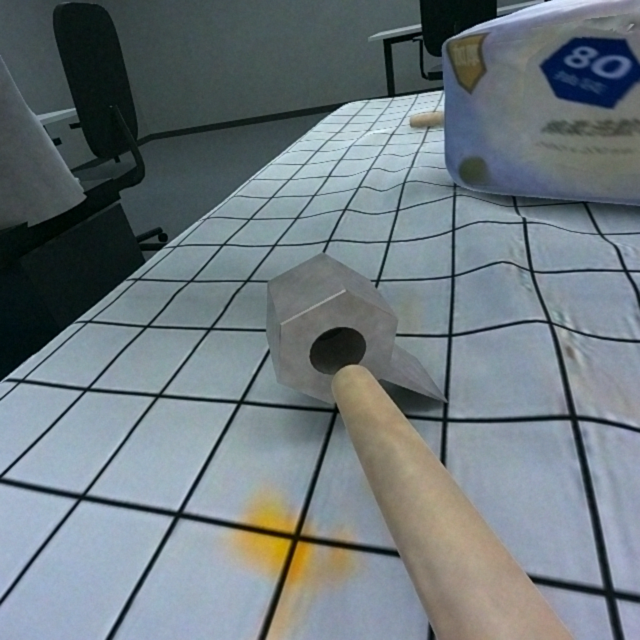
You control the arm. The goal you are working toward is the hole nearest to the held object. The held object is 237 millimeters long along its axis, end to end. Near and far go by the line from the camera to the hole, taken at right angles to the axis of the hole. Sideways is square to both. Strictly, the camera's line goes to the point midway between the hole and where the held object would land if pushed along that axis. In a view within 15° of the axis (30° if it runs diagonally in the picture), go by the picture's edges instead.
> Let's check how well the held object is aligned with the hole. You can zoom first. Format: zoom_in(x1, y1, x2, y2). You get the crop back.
zoom_in(190, 230, 470, 510)
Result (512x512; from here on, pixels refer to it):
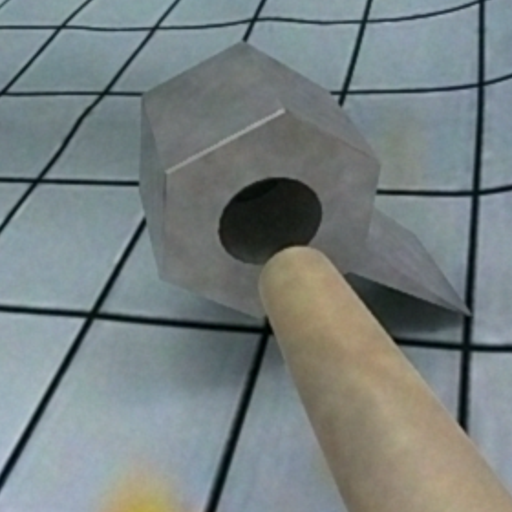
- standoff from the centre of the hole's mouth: 12.6 mm
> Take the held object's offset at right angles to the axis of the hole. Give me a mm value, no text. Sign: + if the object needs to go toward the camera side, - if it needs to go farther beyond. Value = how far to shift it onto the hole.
1.9
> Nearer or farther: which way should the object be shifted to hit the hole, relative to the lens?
Nearer
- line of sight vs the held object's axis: 29 deg
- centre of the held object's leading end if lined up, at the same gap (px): x=292, y=270
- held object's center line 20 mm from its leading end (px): x=331, y=345
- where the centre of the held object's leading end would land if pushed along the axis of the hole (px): x=273, y=232
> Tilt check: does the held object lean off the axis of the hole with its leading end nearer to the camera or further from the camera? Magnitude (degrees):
13 deg further
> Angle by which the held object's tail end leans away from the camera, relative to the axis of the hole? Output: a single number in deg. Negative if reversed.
-13
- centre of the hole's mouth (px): x=270, y=223
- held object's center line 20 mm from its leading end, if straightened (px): x=338, y=373
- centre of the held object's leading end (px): x=295, y=279
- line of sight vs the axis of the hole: 38 deg
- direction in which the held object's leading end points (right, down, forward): [-0.17, -0.29, 0.94]
